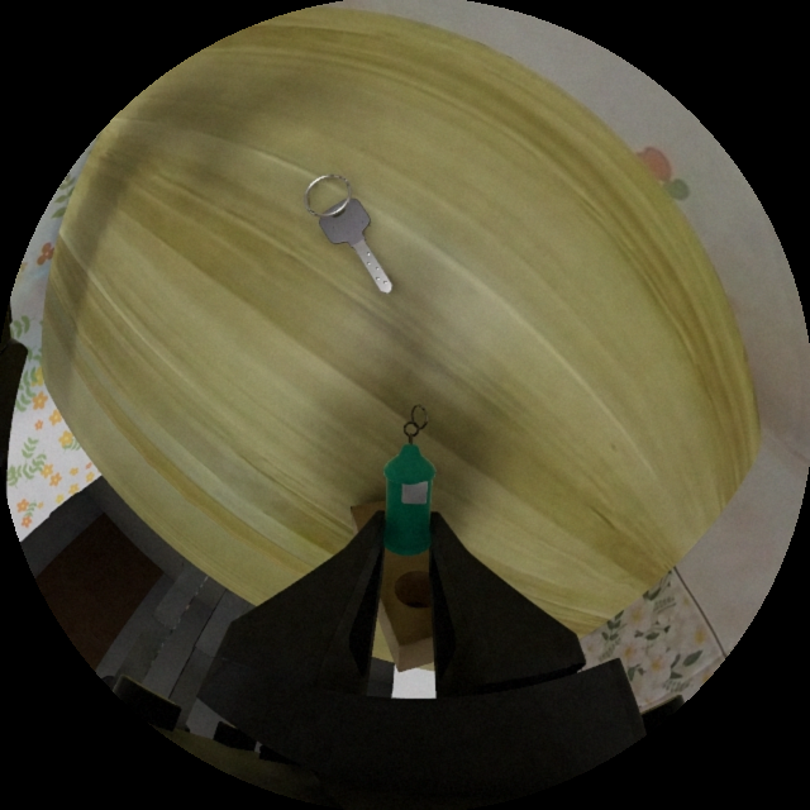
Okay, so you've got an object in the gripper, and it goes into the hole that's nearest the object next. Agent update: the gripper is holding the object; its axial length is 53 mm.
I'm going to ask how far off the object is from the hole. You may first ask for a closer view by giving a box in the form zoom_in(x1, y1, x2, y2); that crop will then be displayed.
zoom_in(290, 340, 600, 650)
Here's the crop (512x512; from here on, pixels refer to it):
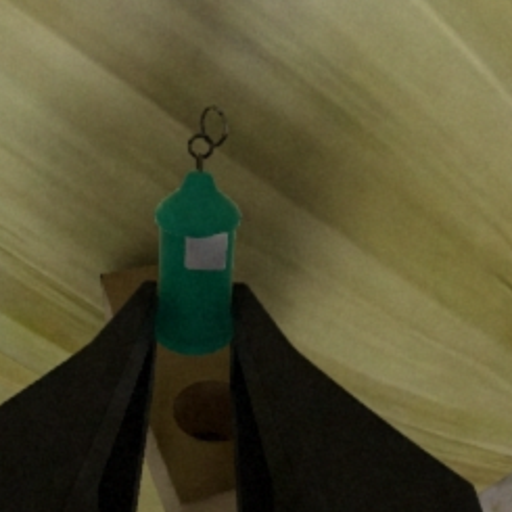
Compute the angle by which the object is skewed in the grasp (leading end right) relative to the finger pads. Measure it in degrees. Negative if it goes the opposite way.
0
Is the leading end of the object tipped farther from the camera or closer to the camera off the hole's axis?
Closer
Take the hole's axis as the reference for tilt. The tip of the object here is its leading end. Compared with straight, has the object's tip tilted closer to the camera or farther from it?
Closer to the camera.
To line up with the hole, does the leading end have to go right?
Yes
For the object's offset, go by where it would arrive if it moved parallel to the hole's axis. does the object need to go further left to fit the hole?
no
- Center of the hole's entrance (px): (213, 410)
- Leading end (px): (193, 330)
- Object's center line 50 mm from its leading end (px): (200, 122)
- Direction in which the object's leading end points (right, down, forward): [-0.03, 0.98, 0.18]
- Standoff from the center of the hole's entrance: 35 mm
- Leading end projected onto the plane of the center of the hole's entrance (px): (189, 411)
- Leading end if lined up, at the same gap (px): (222, 330)
